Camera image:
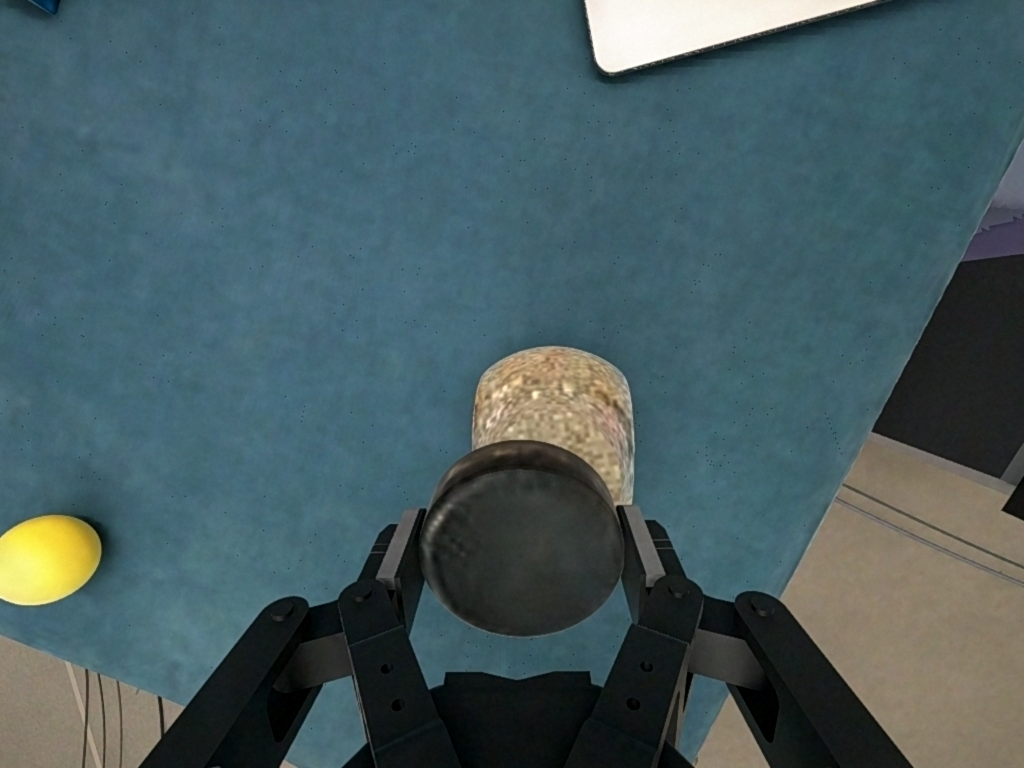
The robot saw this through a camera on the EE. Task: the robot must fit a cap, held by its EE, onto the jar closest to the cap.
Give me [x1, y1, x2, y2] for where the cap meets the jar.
[410, 330, 760, 680]
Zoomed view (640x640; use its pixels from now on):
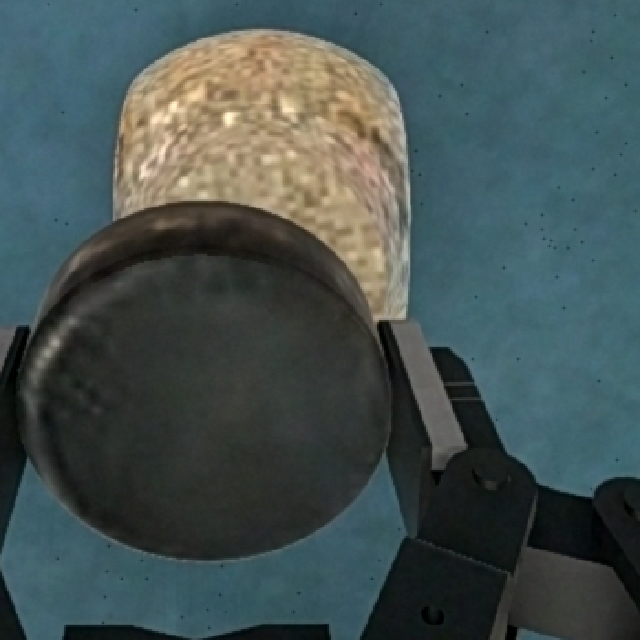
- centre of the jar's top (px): (259, 278)
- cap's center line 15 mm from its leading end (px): (203, 404)
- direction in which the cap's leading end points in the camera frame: [0.03, -0.33, 0.94]
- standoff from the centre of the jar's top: 22 mm
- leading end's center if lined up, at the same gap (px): (259, 317)
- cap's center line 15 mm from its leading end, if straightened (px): (199, 389)
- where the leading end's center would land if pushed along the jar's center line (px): (210, 310)

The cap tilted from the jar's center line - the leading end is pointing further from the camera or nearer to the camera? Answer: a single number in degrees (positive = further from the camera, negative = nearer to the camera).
-11

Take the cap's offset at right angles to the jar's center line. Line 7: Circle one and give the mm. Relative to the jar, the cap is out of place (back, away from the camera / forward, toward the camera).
Back, away from the camera, 8 mm

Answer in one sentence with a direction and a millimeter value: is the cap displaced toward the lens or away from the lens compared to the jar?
It is displaced 8 mm away from the lens.
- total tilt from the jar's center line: 12 degrees
